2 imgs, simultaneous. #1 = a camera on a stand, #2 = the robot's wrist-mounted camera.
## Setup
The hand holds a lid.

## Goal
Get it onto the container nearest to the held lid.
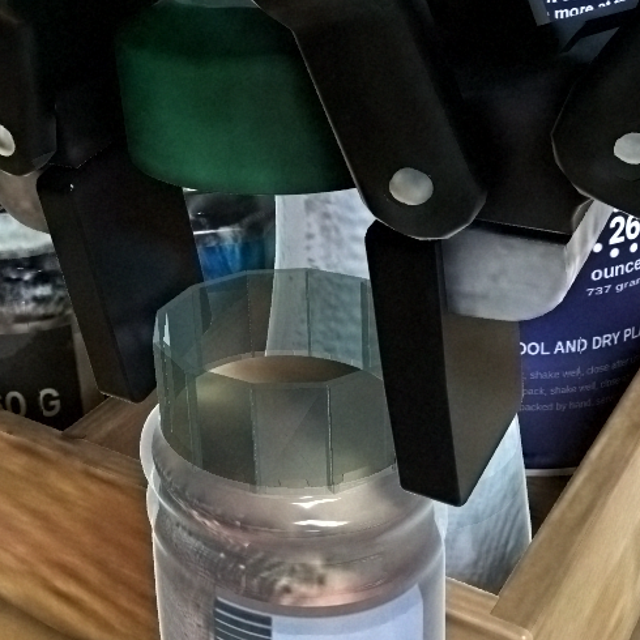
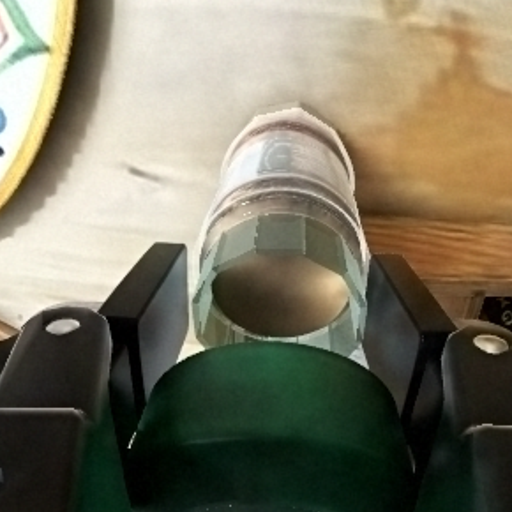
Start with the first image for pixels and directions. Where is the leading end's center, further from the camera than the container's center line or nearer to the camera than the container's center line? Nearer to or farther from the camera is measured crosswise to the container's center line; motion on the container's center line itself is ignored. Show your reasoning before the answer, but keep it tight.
The first image: leading end at [286, 141], container at [282, 322]
The second image: leading end at [271, 431], container at [279, 323]
Let g be the gap along the axis, d the offset away from the first image's camera, and s the offset to the right in the first image
s ≈ 1.6 mm
In the first image it looks 22.6 mm out along the axis: 0.89 g + 0.46 d = 22.6
In the second image it looks -0.3 mm across the axis (right is positive): 0.5 d - 0.87 s = -0.3
Solving: g = 24.3 mm, d = 2.2 mm
So: Further
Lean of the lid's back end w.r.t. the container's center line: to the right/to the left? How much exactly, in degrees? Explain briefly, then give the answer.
Leading end at [286, 141]
10 mm back along its center line: [282, 63]
If it were straight, that would be at [282, 64]
The difference has a component of 0.3 px to the right
At about 8.33 px/mm, that's 0.3 / 8.33 = 0.0 mm
Its back end leans asin(0.0 / 10) = 0° that way
So: 0°
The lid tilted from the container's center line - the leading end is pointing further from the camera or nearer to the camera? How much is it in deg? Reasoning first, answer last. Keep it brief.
Leading end at [286, 141]
10 mm back along its center line: [282, 63]
If it were straight, that would be at [282, 64]
The difference has a component of 0.1 px further from the camera
At about 1.94 px/mm, that's 0.1 / 1.94 = 0.1 mm
Its back end leans asin(0.1 / 10) = 1° that way, so its leading end points nearer to the camera
So: Nearer, 1°
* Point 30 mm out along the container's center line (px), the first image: [270, 103]
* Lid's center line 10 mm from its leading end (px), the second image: [269, 484]
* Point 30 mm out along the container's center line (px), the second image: [273, 451]
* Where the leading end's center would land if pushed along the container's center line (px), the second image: [276, 334]
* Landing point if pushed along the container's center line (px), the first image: [294, 314]
